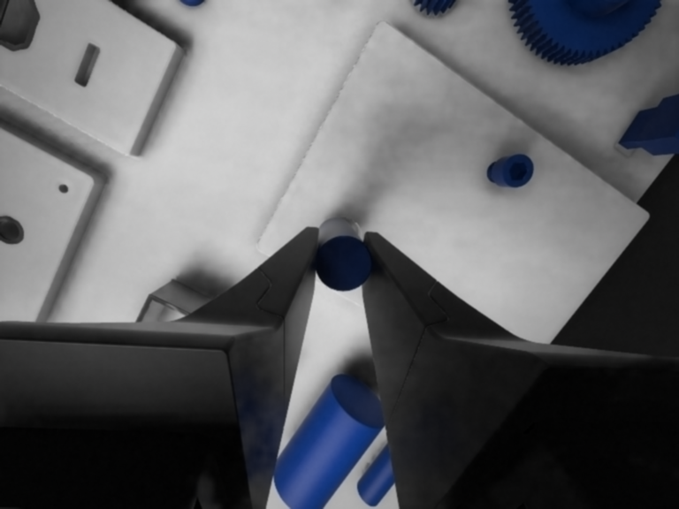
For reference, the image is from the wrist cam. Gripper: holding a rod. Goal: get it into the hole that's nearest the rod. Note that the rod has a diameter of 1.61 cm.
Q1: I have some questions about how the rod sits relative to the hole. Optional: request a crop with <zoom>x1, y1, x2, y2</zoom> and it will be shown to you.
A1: <zoom>280, 170, 380, 270</zoom>
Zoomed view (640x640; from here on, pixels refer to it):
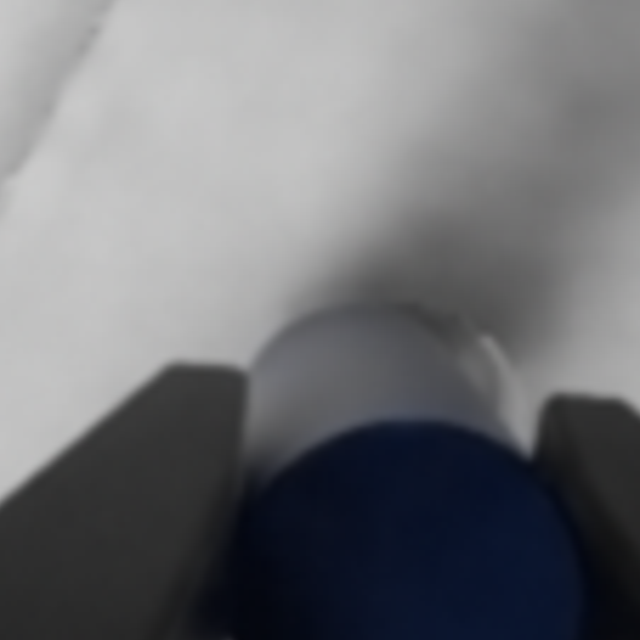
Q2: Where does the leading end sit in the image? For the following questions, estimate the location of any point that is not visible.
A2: (353, 421)
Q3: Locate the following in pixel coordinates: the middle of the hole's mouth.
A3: (402, 426)
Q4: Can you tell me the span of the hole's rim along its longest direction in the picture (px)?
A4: 242 px
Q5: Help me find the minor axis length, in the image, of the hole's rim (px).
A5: 234 px
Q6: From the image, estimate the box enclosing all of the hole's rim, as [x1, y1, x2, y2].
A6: [281, 306, 521, 542]
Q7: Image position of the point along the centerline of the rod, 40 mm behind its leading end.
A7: (395, 554)
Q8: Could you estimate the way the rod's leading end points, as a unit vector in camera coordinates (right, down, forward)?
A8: [-0.06, -0.22, 0.97]
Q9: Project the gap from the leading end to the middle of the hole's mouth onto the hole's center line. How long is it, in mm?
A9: Unclear from nearly end-on: probably 0 to 5 mm. A side view would settle it.
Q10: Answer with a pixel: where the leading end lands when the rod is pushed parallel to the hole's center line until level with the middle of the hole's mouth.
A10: (352, 414)
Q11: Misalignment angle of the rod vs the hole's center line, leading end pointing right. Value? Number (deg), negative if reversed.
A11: -1
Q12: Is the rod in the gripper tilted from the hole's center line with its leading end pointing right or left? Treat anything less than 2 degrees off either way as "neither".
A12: neither
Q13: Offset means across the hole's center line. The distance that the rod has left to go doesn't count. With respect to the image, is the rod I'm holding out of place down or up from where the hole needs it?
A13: up
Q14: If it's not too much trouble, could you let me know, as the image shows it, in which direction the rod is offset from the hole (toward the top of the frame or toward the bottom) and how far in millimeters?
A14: Toward the top of the frame, 0.8 mm
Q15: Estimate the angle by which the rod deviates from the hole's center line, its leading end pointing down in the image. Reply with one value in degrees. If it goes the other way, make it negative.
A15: 0
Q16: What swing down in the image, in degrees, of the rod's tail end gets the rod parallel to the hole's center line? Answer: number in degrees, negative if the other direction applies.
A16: 0
